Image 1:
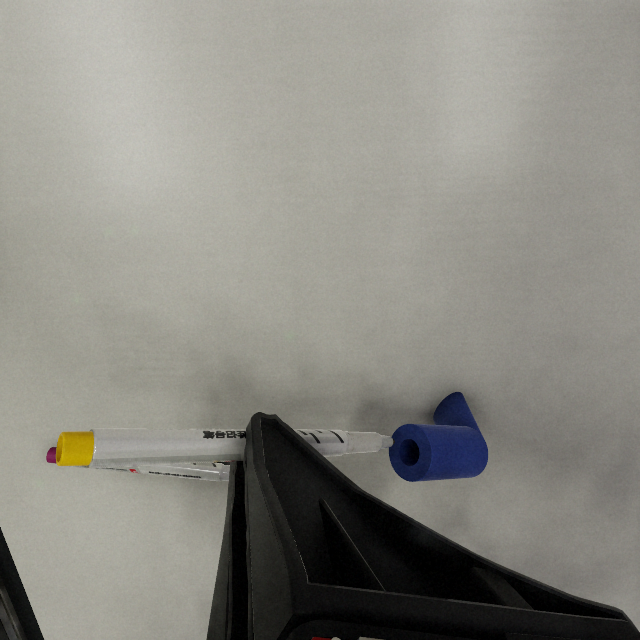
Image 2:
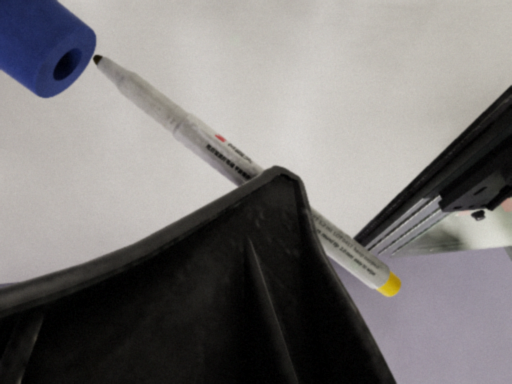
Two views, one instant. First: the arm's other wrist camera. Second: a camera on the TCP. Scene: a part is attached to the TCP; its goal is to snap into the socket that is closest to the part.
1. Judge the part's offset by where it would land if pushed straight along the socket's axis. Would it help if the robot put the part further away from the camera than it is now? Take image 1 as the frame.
No

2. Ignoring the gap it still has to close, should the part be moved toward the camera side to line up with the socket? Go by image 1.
Yes

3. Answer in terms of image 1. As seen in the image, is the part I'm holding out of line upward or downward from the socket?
upward
